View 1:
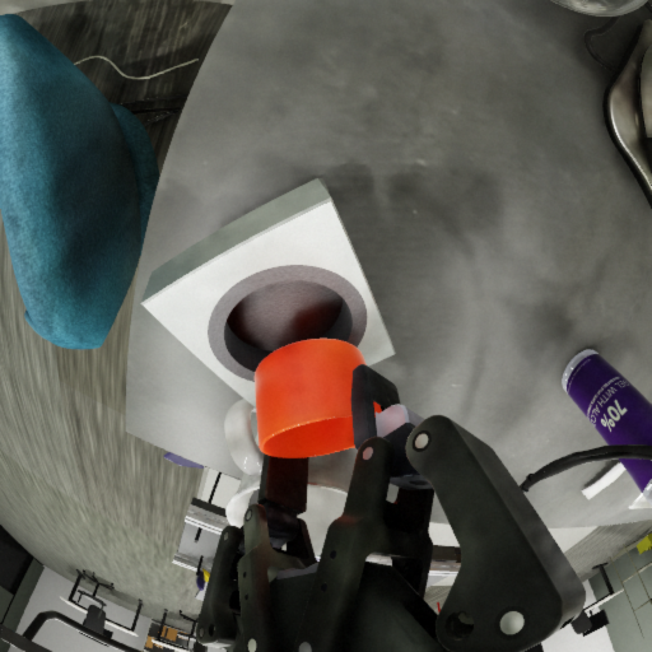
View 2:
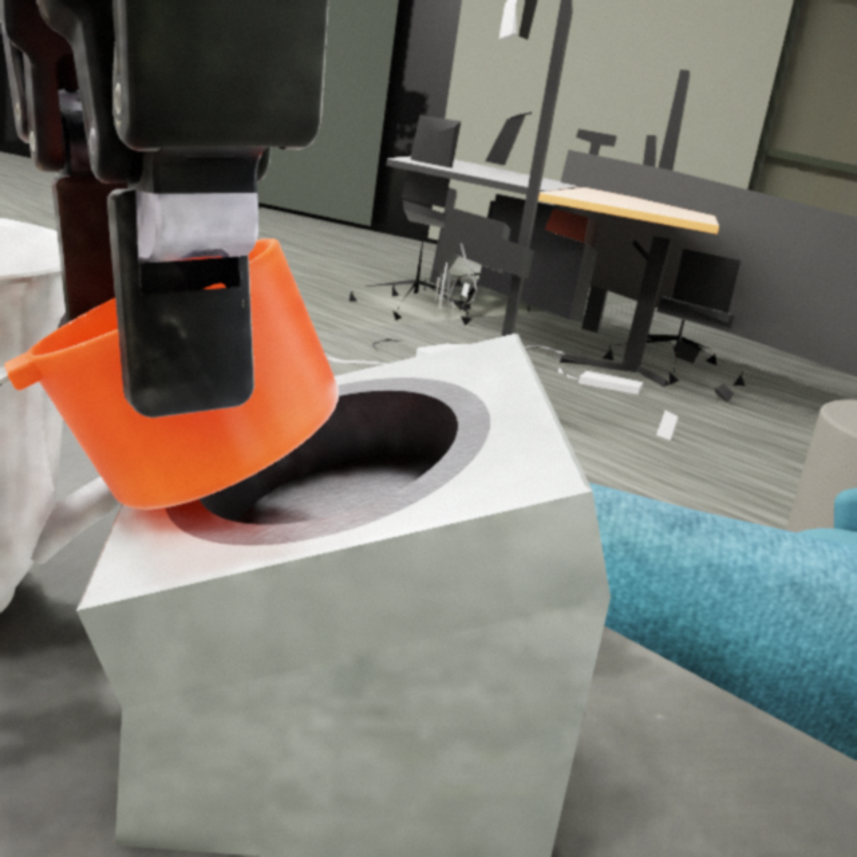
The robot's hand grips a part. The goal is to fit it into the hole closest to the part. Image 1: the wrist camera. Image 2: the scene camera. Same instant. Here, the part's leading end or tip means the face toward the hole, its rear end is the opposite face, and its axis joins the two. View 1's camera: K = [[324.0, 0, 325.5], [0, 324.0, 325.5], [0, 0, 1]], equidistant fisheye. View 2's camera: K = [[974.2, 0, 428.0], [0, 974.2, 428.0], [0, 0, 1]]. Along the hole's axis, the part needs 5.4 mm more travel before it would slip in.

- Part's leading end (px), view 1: (308, 367)
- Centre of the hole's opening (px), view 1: (289, 334)
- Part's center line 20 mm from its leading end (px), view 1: (317, 407)
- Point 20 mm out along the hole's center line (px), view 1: (296, 370)
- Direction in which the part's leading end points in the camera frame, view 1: [-0.20, -0.79, 0.58]
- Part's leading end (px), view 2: (232, 447)
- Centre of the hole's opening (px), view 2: (327, 450)
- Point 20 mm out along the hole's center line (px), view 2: (301, 364)
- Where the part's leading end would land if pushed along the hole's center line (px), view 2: (240, 469)
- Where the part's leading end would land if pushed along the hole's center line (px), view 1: (306, 359)
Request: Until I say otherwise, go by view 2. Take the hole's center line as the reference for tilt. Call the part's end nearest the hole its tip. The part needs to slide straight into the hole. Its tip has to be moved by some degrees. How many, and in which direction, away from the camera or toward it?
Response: 6 degrees, away from the camera.
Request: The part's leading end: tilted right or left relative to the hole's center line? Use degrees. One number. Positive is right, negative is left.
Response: 8
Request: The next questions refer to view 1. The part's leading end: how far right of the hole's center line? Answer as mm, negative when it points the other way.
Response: 5
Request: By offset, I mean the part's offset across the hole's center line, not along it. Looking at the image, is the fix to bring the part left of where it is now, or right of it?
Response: The fix is to bring it left.
